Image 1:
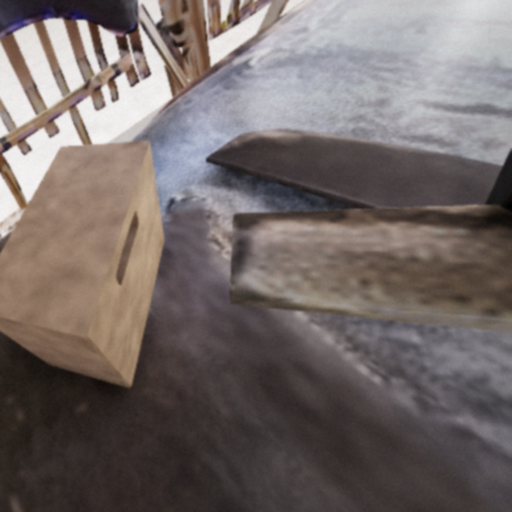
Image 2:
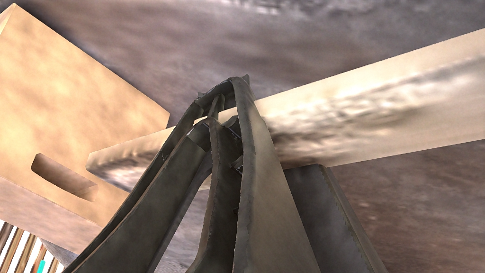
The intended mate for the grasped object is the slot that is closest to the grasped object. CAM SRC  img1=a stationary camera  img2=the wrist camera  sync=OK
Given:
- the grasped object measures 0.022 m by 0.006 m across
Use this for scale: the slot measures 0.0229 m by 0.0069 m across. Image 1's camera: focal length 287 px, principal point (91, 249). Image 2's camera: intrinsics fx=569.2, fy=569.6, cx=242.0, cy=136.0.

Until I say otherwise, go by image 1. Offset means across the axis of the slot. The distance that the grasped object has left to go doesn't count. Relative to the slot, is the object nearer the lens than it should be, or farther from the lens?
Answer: Nearer

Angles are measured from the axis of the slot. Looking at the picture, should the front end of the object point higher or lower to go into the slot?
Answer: higher

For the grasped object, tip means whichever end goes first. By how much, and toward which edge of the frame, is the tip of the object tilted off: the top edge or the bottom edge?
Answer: 3.9° toward the bottom edge

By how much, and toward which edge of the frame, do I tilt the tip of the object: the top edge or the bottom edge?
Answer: 3.9° toward the top edge

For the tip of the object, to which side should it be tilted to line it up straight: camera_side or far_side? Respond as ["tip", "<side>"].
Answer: ["tip", "camera_side"]

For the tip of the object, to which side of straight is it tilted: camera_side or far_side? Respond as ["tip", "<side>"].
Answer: ["tip", "far_side"]
